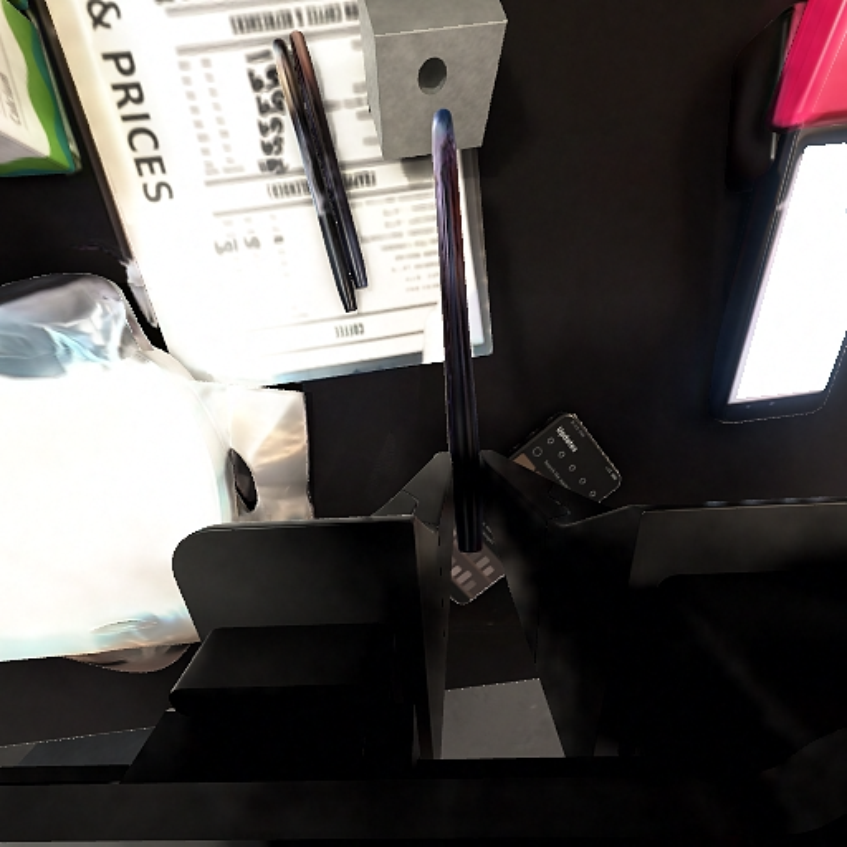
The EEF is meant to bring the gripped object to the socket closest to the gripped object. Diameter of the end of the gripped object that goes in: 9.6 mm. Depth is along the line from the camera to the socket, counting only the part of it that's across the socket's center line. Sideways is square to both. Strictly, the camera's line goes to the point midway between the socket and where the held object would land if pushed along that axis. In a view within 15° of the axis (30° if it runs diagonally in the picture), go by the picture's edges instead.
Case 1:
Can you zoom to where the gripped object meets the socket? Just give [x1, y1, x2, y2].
[360, 10, 560, 210]
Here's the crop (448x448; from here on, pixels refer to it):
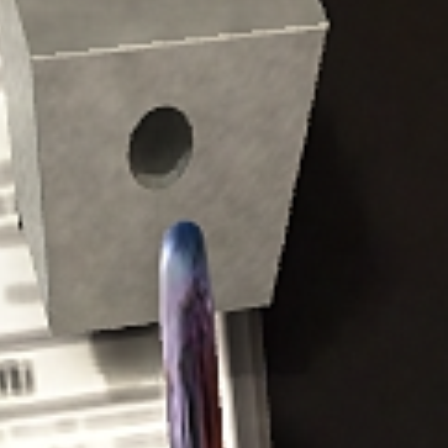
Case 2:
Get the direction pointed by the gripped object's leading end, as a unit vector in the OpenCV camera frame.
[-0.04, -0.99, 0.17]
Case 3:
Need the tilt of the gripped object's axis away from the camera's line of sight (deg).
38 deg
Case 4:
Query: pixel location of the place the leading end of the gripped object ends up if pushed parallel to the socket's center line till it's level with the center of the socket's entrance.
(150, 139)
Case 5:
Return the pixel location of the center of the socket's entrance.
(160, 150)
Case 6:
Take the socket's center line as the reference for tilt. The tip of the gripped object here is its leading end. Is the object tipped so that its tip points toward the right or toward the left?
Its tip points toward the right.
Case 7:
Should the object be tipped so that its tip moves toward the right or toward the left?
Its tip should move toward the left.
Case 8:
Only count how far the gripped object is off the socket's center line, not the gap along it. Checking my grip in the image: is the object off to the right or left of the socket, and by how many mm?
Left, 1.1 mm
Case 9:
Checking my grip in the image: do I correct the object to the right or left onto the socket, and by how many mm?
Right, 1.1 mm
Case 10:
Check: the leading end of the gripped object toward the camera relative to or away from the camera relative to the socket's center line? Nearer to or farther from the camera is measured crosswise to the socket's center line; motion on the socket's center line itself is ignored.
Toward
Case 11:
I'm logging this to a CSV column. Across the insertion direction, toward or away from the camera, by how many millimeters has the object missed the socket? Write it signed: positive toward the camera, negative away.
2.5
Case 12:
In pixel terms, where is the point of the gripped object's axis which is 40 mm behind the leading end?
(195, 436)
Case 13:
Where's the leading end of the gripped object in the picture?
(183, 242)
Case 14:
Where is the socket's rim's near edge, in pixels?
(148, 111)
